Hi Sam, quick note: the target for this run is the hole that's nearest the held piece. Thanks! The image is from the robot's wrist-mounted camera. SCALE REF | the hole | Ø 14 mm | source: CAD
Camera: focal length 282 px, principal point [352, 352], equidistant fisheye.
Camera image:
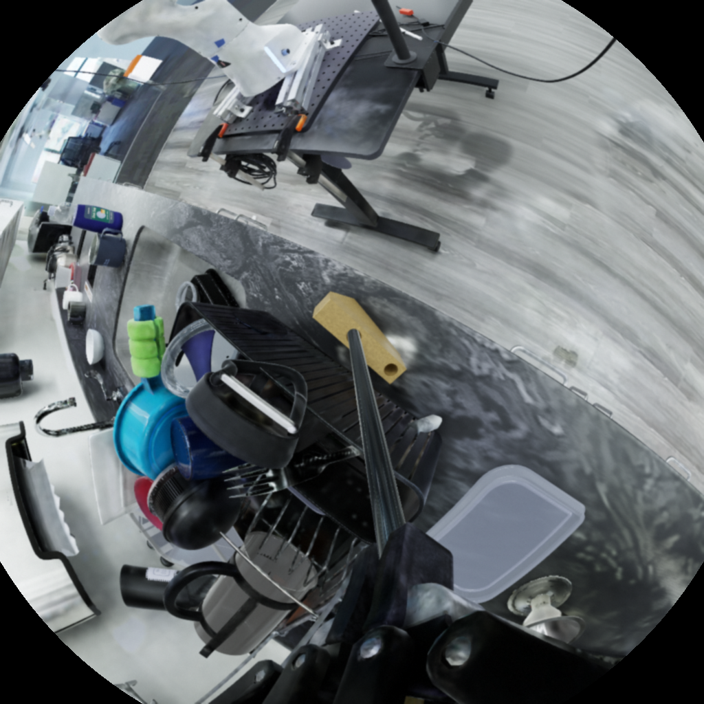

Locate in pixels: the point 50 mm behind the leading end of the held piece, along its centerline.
[358, 358]
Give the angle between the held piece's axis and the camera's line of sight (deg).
21°
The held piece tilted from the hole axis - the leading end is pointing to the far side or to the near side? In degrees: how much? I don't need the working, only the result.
0°
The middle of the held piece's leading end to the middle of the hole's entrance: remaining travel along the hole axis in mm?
Hard to tell at this size: about 0 to 14 mm. A closer look would help.
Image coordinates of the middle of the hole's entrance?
[353, 336]
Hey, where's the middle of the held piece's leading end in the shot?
[353, 334]
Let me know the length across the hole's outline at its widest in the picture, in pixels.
15 px
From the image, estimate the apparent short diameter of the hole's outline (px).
14 px
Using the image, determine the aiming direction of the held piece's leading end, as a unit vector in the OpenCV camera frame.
[-0.06, -0.40, 0.91]
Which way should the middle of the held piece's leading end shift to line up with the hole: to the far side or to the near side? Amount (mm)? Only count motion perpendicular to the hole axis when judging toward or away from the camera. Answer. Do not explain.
Far side, 6.9 mm
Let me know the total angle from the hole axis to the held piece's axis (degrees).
0°
